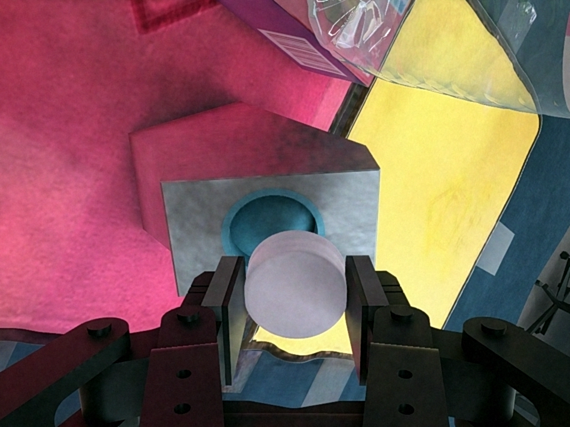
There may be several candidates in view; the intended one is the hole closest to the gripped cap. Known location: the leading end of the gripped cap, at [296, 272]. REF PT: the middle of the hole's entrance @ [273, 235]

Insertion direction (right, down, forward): [-0.07, -0.45, 0.89]
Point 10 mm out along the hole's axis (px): [274, 249]
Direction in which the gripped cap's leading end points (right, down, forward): [0.05, -0.45, 0.89]
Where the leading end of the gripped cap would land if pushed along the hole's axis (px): [290, 234]
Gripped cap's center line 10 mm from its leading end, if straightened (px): [299, 290]
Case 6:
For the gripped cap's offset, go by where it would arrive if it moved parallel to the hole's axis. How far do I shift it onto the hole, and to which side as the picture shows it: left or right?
7 mm to the left
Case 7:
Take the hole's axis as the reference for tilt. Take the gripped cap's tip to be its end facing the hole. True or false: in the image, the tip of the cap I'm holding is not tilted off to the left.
True
